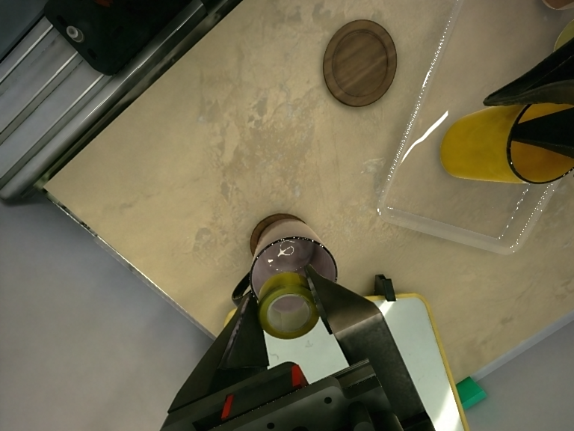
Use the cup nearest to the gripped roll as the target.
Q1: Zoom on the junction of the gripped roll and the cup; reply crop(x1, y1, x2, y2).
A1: crop(180, 190, 350, 360)
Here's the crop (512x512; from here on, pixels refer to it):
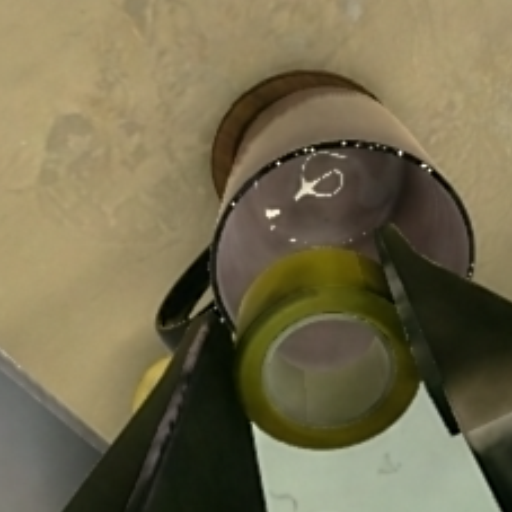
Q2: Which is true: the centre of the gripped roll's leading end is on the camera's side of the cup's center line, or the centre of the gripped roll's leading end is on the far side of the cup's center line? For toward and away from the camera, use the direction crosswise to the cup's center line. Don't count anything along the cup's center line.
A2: Camera's side
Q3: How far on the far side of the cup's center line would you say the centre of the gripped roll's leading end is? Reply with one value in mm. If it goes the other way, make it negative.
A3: -6
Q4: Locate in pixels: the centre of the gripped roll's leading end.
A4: x=323, y=325
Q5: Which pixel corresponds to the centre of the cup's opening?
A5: x=344, y=265
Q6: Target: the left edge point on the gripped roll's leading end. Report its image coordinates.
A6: x=238, y=340
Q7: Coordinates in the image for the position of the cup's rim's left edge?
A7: x=219, y=287
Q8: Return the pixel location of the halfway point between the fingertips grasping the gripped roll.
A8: x=316, y=313
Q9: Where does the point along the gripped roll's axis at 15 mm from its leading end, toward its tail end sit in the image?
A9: x=328, y=364
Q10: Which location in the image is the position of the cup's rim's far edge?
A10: x=361, y=371
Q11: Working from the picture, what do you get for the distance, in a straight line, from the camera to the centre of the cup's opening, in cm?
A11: 20.9 cm
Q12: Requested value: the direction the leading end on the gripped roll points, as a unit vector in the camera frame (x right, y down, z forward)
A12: [-0.07, -0.24, 0.97]
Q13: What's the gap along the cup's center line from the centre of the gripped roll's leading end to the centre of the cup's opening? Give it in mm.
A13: 38 mm
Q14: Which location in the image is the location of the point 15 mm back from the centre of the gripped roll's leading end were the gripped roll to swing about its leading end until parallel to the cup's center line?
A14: x=328, y=364
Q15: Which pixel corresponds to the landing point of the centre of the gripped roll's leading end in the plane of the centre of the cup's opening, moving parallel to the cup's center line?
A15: x=315, y=253
